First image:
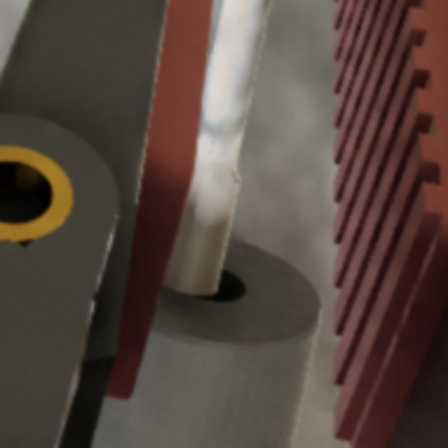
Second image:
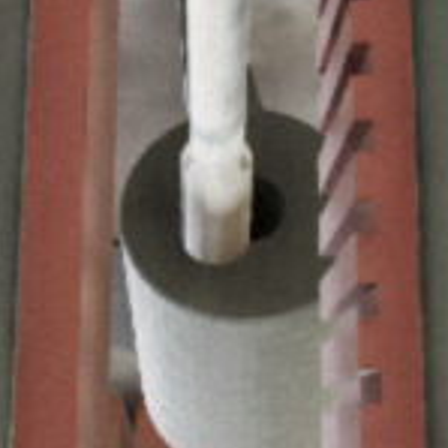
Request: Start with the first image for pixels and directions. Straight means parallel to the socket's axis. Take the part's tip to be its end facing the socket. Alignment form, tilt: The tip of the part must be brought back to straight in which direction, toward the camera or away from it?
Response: The tip must be brought back 7° away from the camera.

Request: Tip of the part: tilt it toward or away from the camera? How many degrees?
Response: Away, 7°

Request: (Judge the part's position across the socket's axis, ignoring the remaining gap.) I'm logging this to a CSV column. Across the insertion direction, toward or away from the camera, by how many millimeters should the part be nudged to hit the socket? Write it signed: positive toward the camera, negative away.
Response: -4.5

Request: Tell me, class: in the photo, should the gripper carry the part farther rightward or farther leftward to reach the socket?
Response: It should carry it farther rightward.

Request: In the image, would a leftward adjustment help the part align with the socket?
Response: No

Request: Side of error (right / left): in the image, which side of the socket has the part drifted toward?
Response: Left
